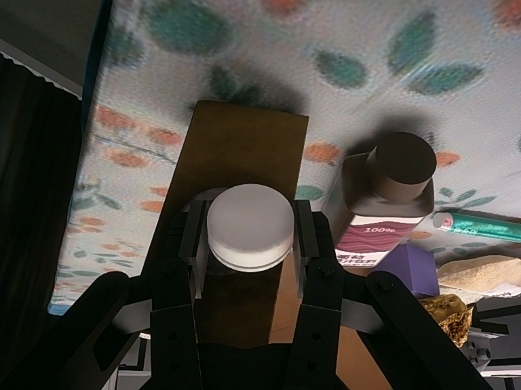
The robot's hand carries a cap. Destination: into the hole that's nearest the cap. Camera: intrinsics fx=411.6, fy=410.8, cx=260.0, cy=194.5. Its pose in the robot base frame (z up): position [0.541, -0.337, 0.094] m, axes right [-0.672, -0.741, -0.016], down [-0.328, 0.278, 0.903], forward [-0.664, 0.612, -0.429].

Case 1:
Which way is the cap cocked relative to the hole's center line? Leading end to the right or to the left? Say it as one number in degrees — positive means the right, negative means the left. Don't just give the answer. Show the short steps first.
Leading end at (251, 234)
10 mm back along its center line: (250, 221)
If it were straight, that would be at (250, 226)
The difference has a component of 0.7 px to the right
At about 2.39 px/mm, that's 0.7 / 2.39 = 0.3 mm
Its tail end leans asin(0.3 / 10) = 2° that way, so its leading end points to the left
So: -2
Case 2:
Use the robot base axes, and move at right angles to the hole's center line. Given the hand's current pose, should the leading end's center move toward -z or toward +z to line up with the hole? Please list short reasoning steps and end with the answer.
Move to the right ≈ -12.8 mm, along [-0.67, -0.73, -0.17]
Move away from the viewer ≈ 7.2 mm, along [0.12, 0.13, -0.99]
z: -12.8 × -0.17 + 7.2 × -0.99 = -5.0 mm
So: -z
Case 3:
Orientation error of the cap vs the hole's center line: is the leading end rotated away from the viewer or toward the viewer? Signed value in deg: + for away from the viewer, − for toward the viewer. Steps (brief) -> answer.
Leading end at (251, 234)
10 mm back along its center line: (250, 221)
If it were straight, that would be at (250, 226)
The difference has a component of 5.4 px away from the viewer
At about 2.23 px/mm, that's 5.4 / 2.23 = 2.4 mm
Its tail end leans asin(2.4 / 10) = 14° that way, so its leading end points toward the viewer
So: -14
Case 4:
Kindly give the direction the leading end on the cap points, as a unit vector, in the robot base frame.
[-0.72, 0.65, 0.24]
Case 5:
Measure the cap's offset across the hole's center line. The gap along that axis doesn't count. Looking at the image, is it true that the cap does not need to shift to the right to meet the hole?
Yes
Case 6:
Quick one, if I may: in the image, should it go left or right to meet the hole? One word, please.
left
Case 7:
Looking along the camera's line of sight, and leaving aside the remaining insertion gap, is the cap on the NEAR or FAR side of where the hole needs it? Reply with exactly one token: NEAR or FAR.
NEAR
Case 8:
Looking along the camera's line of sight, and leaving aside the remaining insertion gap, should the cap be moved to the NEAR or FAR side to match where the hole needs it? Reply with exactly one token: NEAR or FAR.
FAR
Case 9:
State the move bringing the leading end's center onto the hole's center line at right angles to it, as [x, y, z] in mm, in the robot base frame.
[9.3, 10.2, -4.9]
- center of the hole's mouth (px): (221, 229)
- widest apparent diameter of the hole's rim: 87 px
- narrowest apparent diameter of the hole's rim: 80 px
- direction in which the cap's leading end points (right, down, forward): [0.00, 0.64, 0.77]
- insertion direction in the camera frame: [-0.01, 0.43, 0.90]
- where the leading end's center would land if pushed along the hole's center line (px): (251, 239)
